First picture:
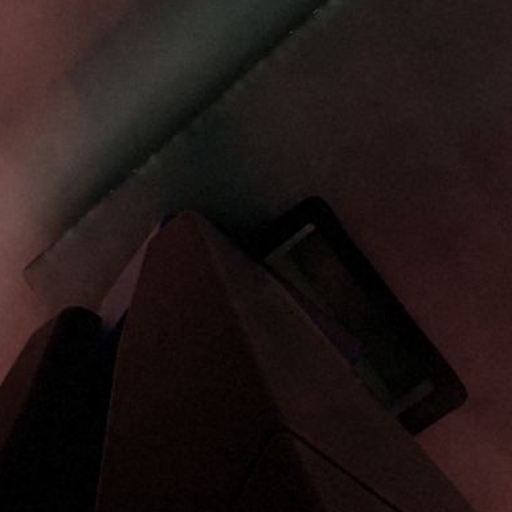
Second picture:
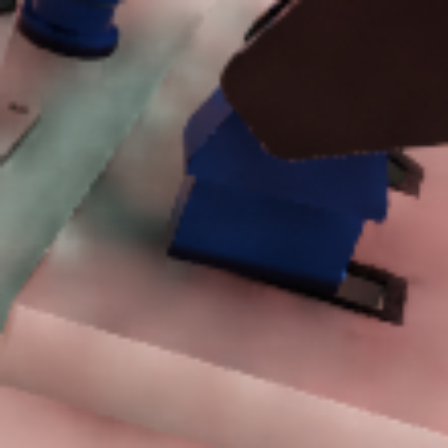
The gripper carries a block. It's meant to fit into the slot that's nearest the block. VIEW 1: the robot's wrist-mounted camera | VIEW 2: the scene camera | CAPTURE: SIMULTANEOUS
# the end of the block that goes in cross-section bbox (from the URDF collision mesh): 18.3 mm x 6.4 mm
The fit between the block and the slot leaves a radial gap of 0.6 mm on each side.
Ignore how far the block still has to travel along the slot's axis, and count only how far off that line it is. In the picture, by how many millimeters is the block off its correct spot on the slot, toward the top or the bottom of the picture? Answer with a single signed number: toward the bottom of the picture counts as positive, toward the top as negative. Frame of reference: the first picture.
-1.5 mm
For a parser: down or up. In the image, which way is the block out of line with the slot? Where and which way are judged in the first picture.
up
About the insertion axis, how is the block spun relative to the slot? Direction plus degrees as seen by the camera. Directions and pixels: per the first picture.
CCW 13°
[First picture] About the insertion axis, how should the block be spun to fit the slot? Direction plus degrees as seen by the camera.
CW 13°
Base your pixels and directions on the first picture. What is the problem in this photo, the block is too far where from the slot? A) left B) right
A
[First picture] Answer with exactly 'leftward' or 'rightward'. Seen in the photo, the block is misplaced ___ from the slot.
leftward
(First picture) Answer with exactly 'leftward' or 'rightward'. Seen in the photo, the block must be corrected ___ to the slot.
rightward
